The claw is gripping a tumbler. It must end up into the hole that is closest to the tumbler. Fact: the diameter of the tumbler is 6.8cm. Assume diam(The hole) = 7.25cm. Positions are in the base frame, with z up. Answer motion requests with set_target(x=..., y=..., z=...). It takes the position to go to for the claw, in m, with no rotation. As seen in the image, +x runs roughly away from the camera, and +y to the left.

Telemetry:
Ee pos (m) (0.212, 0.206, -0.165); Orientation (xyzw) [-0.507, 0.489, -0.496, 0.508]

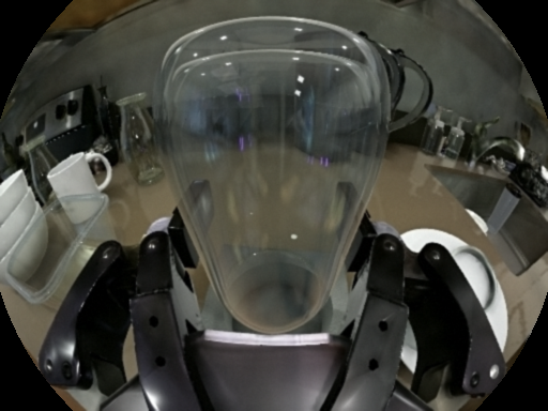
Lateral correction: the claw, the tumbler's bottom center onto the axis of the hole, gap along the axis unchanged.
set_target(x=0.203, y=0.202, z=-0.165)
